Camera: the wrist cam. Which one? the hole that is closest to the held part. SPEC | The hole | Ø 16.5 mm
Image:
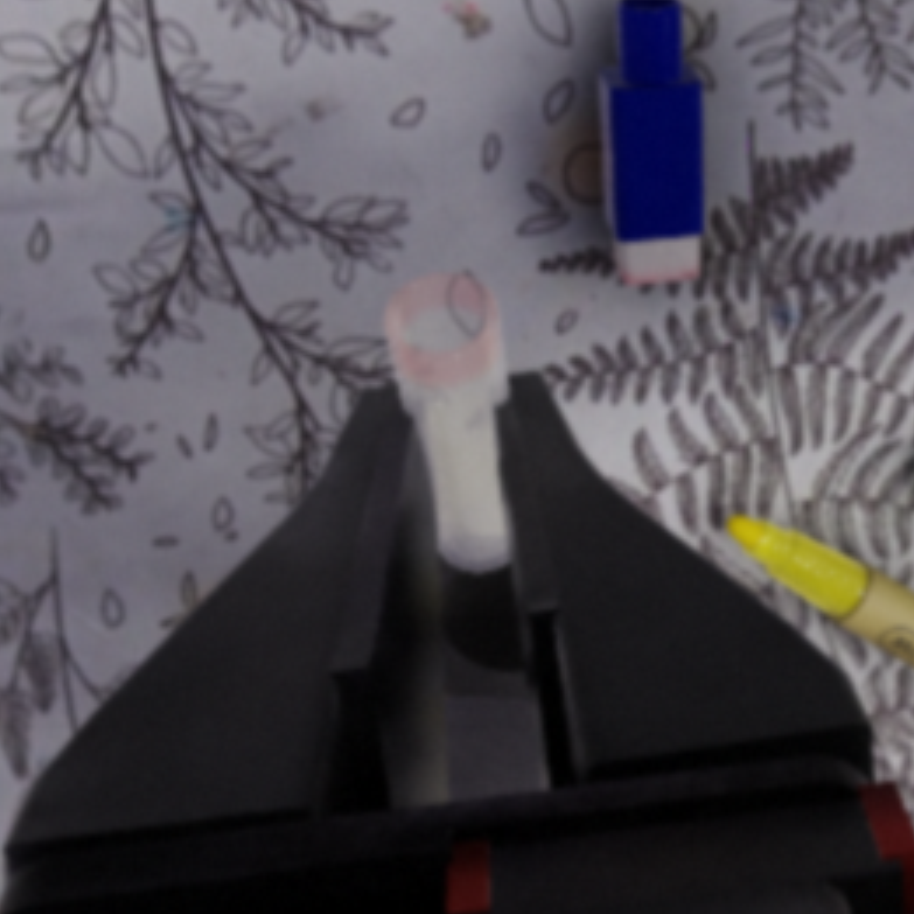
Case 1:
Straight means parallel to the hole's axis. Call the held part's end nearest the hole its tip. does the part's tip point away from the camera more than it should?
yes

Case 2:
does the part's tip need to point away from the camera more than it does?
no

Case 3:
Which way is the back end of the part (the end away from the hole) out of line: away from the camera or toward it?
Toward it

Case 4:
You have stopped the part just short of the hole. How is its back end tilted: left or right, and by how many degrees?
Left, 11°

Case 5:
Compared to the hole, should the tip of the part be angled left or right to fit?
Left.

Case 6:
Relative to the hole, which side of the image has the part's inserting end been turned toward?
Right

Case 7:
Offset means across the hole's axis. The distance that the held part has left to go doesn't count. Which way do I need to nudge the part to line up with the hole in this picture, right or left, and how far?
Right, 4.8 mm

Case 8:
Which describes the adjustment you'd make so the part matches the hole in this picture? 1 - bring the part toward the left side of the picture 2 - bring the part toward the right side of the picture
2

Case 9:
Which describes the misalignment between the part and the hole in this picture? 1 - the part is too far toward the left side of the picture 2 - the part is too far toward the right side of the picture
1

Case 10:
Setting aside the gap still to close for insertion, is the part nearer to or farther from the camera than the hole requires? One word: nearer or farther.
farther

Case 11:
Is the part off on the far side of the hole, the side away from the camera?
Yes

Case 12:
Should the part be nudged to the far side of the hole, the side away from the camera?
No
